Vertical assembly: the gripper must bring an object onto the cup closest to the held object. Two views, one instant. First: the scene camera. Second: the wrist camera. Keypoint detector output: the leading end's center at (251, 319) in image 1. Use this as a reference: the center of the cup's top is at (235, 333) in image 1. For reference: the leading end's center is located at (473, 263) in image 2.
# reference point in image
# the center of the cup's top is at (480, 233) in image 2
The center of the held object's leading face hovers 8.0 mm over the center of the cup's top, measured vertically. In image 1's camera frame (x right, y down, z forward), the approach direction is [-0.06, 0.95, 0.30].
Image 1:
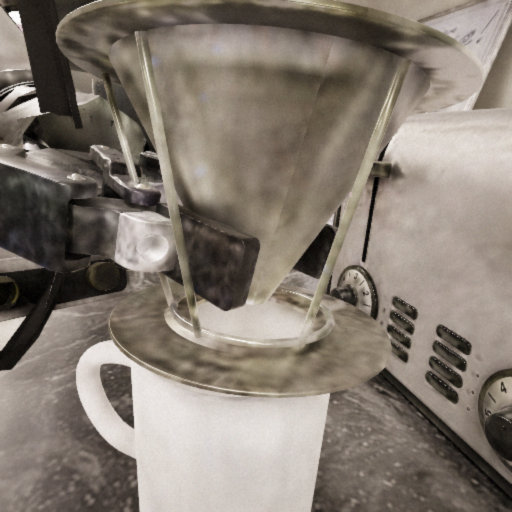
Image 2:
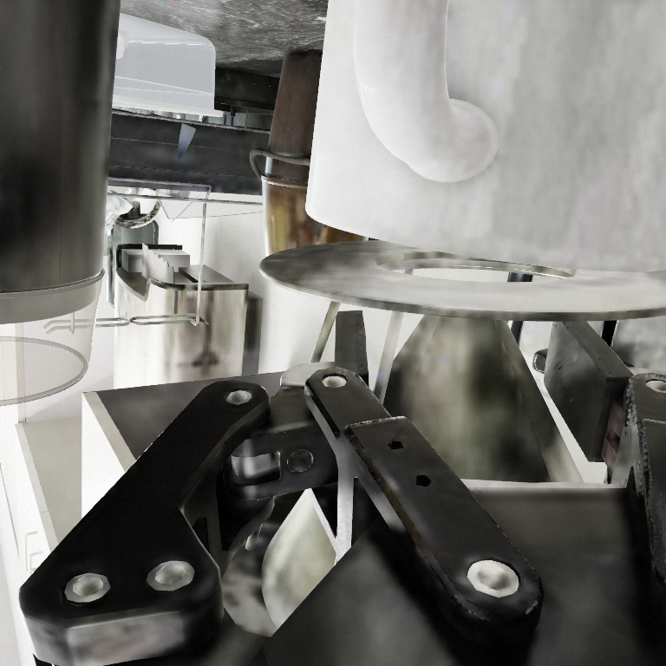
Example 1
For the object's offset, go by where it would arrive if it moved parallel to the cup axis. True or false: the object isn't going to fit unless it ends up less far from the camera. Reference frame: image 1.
False
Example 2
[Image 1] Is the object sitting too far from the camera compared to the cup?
No
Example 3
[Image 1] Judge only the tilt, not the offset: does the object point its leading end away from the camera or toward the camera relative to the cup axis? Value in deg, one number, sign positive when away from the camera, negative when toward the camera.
-6
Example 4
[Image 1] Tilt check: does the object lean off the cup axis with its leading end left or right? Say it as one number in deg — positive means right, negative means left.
-2
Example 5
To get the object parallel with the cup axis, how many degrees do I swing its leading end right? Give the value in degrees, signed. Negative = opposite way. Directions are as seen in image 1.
2
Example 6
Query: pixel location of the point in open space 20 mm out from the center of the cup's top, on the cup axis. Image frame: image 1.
(237, 285)
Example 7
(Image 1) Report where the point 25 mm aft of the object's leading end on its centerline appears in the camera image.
(257, 254)
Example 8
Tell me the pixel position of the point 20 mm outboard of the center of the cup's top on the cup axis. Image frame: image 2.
(464, 319)
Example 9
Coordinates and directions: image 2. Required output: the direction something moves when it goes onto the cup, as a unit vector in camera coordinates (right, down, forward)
[0.11, -0.95, -0.29]
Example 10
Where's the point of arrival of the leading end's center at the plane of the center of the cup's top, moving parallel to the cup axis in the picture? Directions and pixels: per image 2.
(479, 230)
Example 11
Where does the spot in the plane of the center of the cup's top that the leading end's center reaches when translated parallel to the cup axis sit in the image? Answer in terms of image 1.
(250, 337)
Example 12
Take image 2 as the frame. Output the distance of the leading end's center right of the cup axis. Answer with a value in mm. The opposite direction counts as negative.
0
